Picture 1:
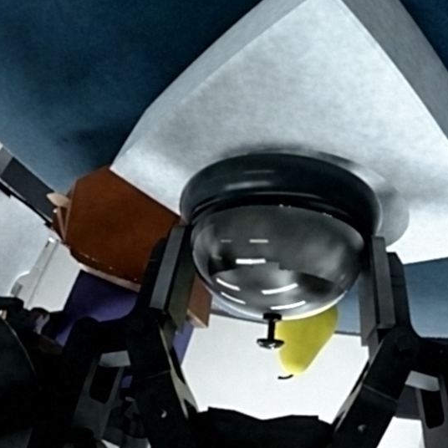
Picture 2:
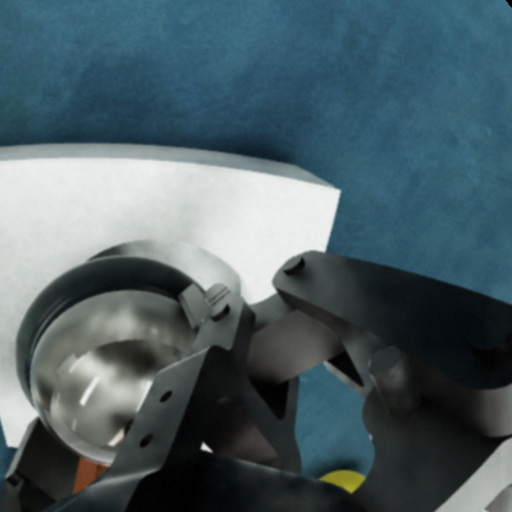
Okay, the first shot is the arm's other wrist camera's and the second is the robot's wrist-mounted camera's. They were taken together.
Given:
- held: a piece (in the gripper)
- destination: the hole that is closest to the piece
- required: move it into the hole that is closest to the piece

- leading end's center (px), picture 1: (279, 216)
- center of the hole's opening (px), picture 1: (311, 212)
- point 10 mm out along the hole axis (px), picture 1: (306, 233)
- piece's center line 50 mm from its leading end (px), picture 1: (270, 339)
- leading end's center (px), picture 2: (121, 358)
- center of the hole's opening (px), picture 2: (154, 339)
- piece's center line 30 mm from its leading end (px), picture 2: (130, 406)
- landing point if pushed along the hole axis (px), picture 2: (122, 346)
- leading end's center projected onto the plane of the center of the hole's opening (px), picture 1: (284, 200)
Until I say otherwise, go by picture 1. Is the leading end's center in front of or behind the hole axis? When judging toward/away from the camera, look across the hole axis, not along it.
in front
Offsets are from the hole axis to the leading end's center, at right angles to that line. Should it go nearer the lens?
No
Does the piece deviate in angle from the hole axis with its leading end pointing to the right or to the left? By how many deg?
left, 11 deg
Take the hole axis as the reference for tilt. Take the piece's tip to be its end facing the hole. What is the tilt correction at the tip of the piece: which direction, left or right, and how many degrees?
Right, 11°
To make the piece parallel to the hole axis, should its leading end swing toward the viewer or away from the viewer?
toward
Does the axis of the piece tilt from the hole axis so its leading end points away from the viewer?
yes
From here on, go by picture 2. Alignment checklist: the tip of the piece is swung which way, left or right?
left
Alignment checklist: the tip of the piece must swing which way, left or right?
right
